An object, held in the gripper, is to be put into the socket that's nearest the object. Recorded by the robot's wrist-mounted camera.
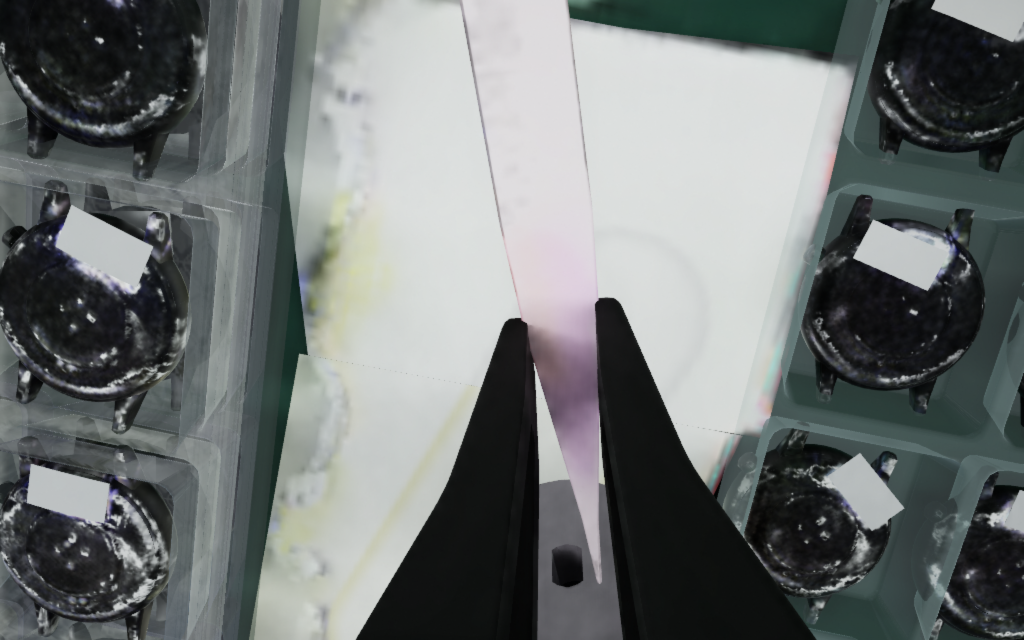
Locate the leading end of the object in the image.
[598, 570]
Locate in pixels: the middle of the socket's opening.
[567, 565]
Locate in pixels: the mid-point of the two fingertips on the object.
[562, 329]
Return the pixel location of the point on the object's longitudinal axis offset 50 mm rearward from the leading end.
[575, 411]
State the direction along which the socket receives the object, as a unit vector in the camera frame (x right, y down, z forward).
[0.15, 0.68, 0.72]
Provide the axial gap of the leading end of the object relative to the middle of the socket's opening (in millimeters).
10 mm
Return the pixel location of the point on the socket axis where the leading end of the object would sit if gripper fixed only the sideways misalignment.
[562, 544]
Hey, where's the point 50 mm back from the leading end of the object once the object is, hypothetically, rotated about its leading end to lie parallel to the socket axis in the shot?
[575, 427]
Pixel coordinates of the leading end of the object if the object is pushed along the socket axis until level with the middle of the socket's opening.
[602, 591]
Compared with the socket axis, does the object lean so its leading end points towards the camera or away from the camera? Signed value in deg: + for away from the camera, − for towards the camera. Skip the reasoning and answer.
-4
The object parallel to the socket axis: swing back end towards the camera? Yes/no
yes
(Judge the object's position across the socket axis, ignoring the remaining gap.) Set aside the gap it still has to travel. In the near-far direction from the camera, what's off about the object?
It's too near the camera.
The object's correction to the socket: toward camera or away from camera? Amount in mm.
Away from camera, 7 mm.
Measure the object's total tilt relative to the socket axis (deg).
4 degrees
